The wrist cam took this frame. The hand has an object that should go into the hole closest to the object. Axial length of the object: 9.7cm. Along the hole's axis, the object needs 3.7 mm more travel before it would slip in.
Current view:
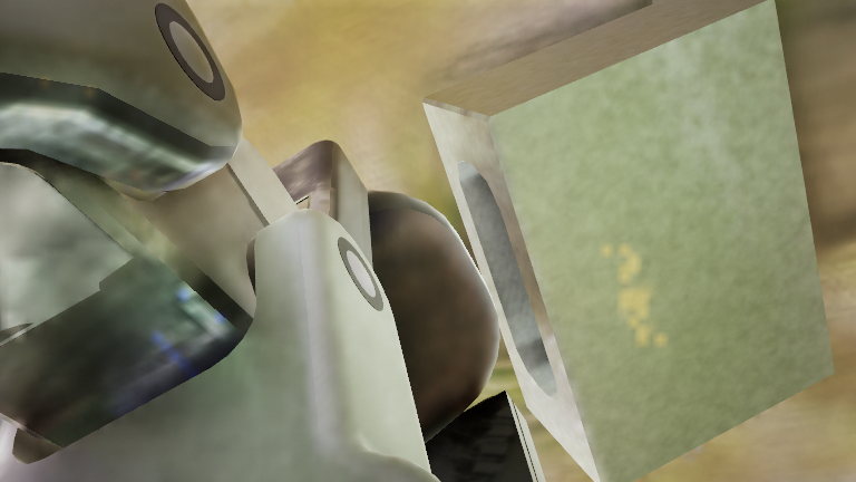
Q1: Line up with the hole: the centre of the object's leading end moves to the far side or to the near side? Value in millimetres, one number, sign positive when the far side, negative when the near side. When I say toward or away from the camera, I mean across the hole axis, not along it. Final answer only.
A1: 0
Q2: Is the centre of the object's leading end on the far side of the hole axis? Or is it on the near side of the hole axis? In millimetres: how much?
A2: 0 mm
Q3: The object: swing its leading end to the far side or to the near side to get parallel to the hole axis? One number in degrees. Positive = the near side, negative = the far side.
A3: 4
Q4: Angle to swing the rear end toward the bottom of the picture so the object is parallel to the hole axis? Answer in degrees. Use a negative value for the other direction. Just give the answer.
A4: -13
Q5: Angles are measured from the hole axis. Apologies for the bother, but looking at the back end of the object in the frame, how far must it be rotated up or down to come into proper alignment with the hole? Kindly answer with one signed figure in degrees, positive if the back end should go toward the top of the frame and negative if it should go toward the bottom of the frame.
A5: +13°
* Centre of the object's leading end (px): (467, 256)
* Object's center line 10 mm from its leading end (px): (413, 298)
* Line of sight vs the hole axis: 76 deg
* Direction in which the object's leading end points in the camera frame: [0.78, -0.58, 0.25]
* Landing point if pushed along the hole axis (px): (489, 246)
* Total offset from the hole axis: 6 mm
